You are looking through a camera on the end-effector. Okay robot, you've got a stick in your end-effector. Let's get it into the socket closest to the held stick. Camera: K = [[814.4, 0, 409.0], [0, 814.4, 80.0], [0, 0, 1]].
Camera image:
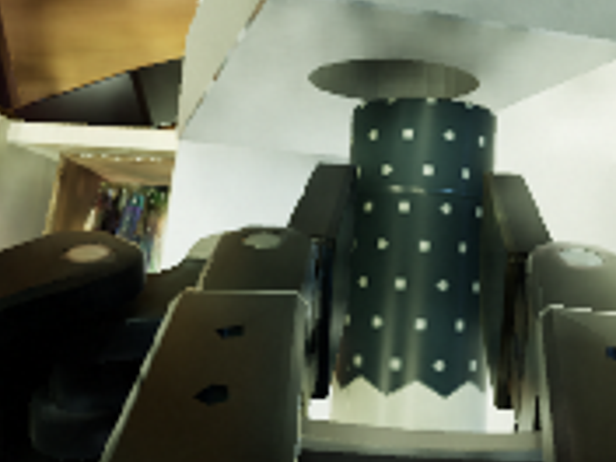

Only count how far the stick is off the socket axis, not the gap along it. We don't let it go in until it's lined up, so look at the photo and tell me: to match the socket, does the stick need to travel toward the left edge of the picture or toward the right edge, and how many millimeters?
Toward the left edge, 6 mm

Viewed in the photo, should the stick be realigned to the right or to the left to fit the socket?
Left

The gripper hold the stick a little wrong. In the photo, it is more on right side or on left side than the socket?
Right side
